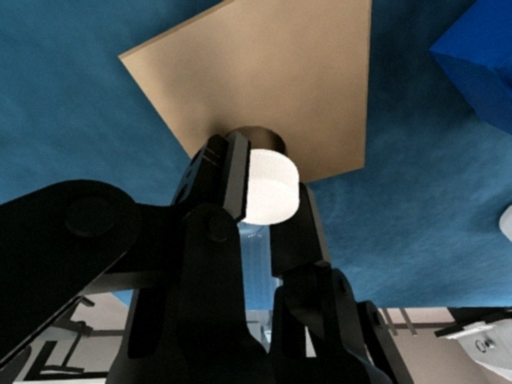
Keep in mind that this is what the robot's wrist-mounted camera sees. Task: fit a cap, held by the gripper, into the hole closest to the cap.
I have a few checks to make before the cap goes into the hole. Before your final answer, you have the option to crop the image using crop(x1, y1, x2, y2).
crop(170, 90, 320, 240)
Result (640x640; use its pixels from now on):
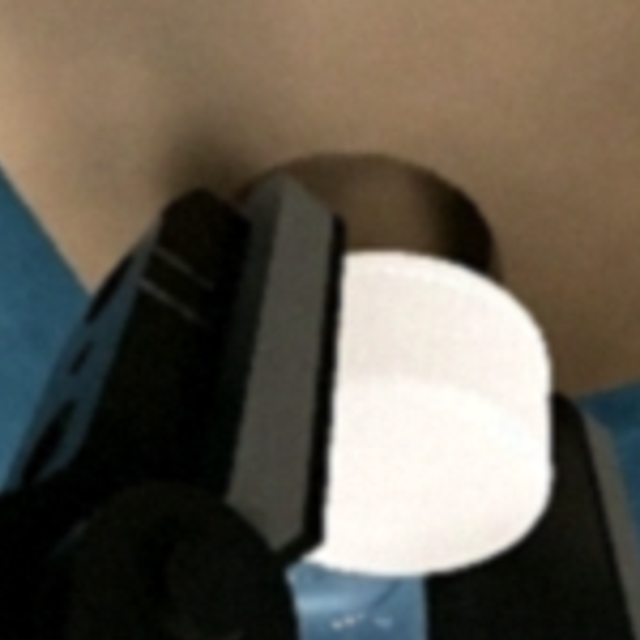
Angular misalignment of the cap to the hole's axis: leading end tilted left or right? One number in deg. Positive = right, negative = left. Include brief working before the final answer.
Leading end at [388, 375]
10 mm back along its center line: [381, 453]
If it were straight, that would be at [393, 444]
The difference has a component of 12.2 px left
At about 10.63 px/mm, that's 12.2 / 10.63 = 1.1 mm
Its back end leans asin(1.1 / 10) = 6° that way, so its leading end points right
Answer: 6
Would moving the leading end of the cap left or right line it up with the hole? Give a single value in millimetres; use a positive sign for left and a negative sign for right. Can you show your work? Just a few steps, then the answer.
Leading end at [388, 375], hole at [349, 299]
Gap along the axis ≈ 9.2 mm
Pushed straight in, it lands at [384, 321]
Its miss has a component of 33.9 px right
Scale that way ≈ 9.19 px/mm
Offset = 33.9 / 9.19 = 3.7 mm
Answer: 3.7
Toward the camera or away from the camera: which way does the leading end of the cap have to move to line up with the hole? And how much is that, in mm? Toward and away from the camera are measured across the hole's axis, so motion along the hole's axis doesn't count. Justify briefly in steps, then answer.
Leading end at [388, 375], hole at [349, 299]
Gap along the axis ≈ 9.2 mm
Pushed straight in, it lands at [384, 321]
Its miss has a component of 23.7 px away from the camera
Scale that way ≈ 7.54 px/mm
Offset = 23.7 / 7.54 = 3.1 mm
Answer: toward, 3.1 mm
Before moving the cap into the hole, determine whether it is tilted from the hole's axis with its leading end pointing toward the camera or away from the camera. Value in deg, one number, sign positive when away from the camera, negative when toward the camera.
-7
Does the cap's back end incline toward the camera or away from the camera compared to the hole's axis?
away
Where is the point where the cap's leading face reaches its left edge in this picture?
[234, 371]
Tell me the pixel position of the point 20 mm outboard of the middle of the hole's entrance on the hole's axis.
[352, 428]
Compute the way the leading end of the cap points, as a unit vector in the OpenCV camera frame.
[0.08, -0.78, 0.62]
